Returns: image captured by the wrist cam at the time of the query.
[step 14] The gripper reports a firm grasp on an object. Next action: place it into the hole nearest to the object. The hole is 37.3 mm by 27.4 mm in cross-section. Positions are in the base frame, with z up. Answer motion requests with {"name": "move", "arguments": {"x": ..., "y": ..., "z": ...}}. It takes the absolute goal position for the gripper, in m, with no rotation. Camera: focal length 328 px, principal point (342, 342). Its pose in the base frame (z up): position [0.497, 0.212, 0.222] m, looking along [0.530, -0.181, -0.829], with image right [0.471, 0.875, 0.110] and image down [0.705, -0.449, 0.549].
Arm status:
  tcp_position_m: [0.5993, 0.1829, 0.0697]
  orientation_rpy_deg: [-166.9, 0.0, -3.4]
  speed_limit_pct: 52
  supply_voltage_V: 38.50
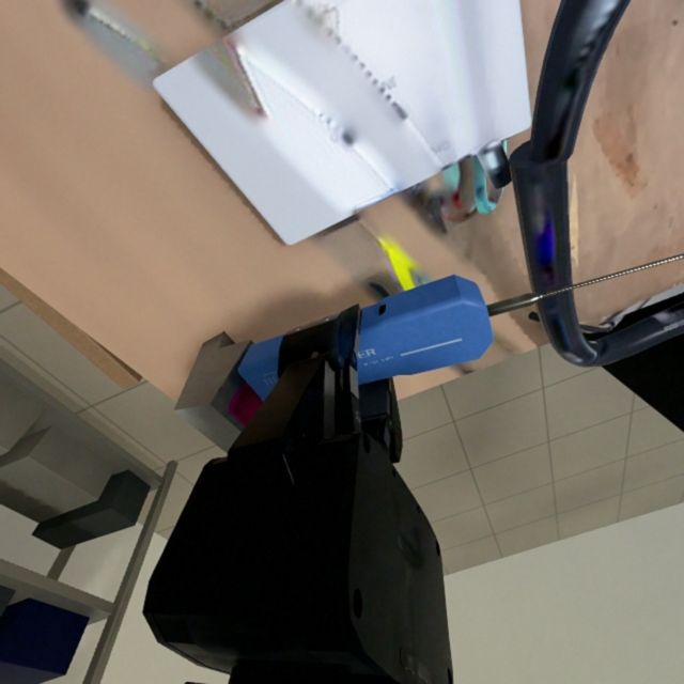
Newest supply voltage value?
38.50 V
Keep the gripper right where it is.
{"name": "move", "arguments": {"x": 0.5993, "y": 0.1829, "z": 0.0697}}
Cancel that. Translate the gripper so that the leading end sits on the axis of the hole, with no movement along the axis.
{"name": "move", "arguments": {"x": 0.6162, "y": 0.1779, "z": 0.0815}}
